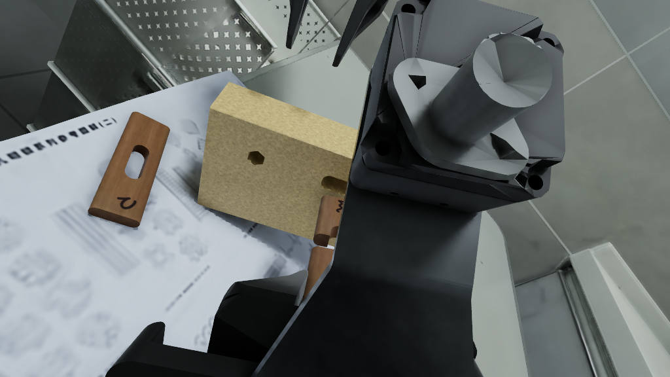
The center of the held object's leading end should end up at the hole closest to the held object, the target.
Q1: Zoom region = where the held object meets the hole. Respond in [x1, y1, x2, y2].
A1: [300, 150, 400, 250]
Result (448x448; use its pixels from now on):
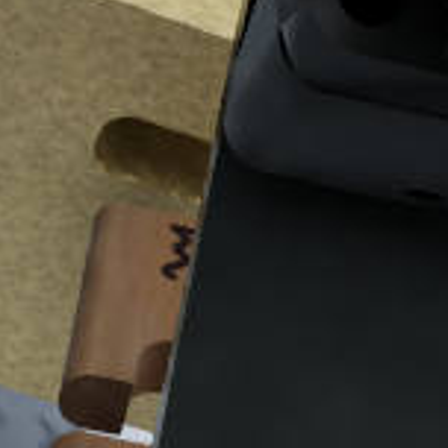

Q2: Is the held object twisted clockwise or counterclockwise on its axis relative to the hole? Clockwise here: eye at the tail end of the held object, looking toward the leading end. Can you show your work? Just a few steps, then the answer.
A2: Across its leading end, its midline runs from (92, 222) to (278, 261)
Matched to the hole, that would run from (96, 210) to (274, 273)
So it's rolled about 9° counterclockwise
So: counterclockwise

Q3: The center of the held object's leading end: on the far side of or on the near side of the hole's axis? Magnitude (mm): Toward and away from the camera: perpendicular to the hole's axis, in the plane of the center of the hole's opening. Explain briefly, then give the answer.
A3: Leading end at (186, 242), hole at (193, 170)
Gap along the axis ≈ 11.4 mm
Pushed straight in, it lands at (192, 192)
Its miss has a component of 22.2 px to the far side
Scale that way ≈ 4.77 px/mm
Offset = 22.2 / 4.77 = 4.7 mm
So: far side, 4.7 mm

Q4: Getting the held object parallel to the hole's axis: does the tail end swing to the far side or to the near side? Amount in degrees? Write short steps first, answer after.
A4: If it were straight, the held object would be seen about 44° from end-on
It's seen about 36° from end-on
Its tail end leans 44 - 36 = 8° to the near side, so its leading end points to the far side
So: far side, 8 degrees

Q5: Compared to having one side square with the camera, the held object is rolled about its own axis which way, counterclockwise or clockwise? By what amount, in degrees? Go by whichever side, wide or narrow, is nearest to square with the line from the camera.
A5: clockwise, 7 degrees
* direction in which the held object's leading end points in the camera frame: [0.08, -0.55, 0.83]
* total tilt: 8 degrees
